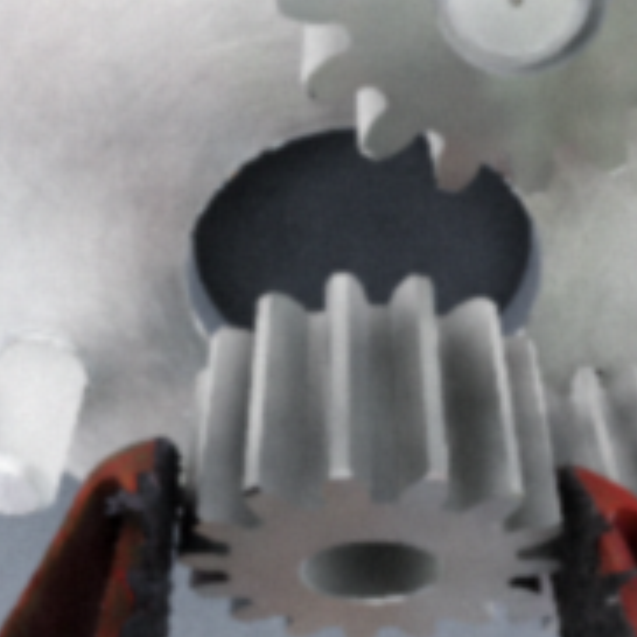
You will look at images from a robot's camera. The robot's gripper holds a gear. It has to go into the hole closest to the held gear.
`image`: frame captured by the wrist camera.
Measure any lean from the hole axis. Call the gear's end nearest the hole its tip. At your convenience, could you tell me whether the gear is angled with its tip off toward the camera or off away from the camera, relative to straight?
Toward
